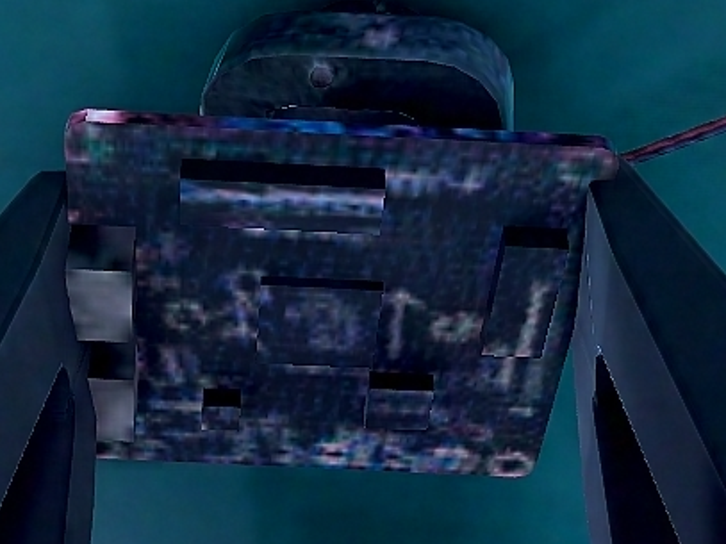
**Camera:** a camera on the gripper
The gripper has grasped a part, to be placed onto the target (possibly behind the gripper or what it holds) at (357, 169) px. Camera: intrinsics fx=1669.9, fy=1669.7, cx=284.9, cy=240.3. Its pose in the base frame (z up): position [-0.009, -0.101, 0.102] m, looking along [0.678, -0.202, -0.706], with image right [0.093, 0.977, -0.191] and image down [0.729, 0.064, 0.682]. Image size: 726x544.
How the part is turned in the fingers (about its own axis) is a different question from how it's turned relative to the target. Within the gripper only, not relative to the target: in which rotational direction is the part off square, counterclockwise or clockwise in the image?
Clockwise

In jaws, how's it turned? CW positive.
+7°

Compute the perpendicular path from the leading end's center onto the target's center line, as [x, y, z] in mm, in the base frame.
[-0.1, 0.1, 0.0]

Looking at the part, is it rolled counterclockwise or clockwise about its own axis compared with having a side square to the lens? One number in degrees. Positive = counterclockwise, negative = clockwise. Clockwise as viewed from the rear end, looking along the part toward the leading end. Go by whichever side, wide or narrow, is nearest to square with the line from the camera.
-4

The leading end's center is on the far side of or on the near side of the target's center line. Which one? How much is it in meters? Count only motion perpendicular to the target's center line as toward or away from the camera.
far side, 0.0002 m

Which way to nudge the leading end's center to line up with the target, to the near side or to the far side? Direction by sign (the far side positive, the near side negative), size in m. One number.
-0.0002

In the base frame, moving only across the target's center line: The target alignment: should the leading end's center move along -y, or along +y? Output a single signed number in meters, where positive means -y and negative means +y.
-0.0001

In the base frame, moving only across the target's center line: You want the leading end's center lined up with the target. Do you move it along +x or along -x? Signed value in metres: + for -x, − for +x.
0.0001

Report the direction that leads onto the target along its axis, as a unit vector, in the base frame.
[0.00, 0.00, -1.00]

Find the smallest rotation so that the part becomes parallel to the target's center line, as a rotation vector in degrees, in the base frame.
[10, -3, 0]
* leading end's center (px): (324, 300)
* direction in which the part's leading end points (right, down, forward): [0.01, -0.72, 0.69]
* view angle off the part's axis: 48°
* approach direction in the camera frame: [0.19, -0.68, 0.71]
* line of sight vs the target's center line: 42°
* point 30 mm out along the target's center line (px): (289, 448)
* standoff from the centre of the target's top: 0.0152 m
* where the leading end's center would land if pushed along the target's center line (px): (356, 171)
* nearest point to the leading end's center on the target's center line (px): (325, 299)
